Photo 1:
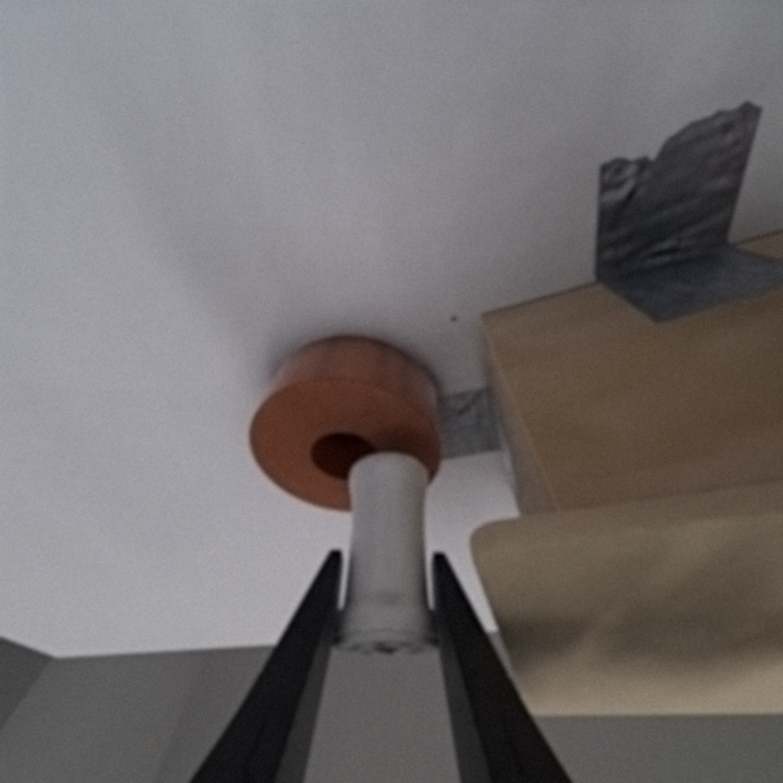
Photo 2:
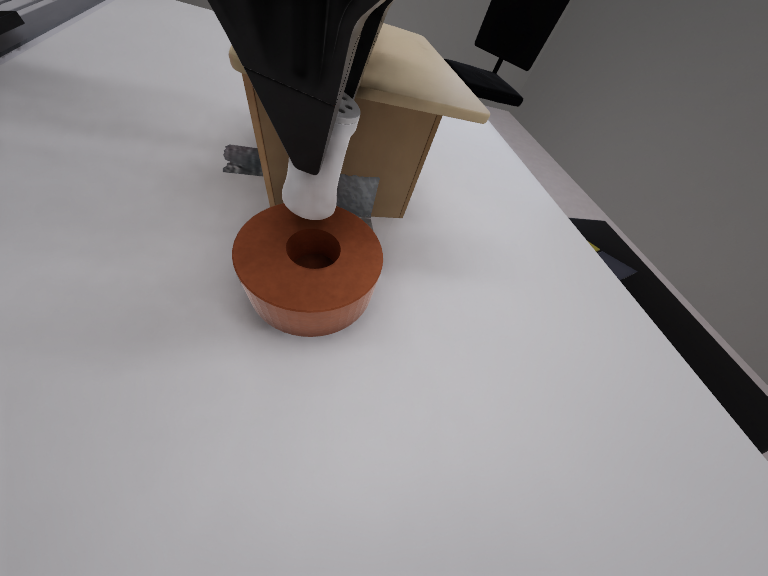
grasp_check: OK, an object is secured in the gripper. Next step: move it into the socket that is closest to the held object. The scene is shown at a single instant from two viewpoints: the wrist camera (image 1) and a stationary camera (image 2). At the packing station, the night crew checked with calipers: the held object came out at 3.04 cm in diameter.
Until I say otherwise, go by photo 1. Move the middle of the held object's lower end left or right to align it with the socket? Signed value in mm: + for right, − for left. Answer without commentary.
-19.2

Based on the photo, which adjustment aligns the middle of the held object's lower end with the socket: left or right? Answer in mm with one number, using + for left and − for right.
+19.2

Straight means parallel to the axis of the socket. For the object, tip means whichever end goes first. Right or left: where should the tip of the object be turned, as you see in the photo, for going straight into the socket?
right

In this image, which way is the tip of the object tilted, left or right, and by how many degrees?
Left, 3 degrees

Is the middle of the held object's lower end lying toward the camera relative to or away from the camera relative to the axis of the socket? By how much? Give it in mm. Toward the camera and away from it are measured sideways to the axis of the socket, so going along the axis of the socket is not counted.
11.3 mm toward

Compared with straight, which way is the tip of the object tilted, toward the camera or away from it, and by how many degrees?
Toward the camera, 8°

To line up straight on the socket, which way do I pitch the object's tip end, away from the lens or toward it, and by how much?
Away from the lens, 8°

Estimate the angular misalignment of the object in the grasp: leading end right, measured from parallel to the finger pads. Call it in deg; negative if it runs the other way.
0
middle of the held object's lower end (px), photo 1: [389, 473]
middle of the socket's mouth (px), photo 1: [345, 457]
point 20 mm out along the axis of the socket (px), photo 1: [337, 495]
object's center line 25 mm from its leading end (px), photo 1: [387, 537]
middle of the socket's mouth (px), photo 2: [314, 247]
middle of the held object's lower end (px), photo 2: [309, 202]
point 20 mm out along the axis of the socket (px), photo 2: [313, 222]
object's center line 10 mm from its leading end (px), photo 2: [311, 188]
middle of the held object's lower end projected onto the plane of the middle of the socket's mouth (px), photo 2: [310, 221]
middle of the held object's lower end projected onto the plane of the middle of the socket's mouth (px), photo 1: [390, 446]
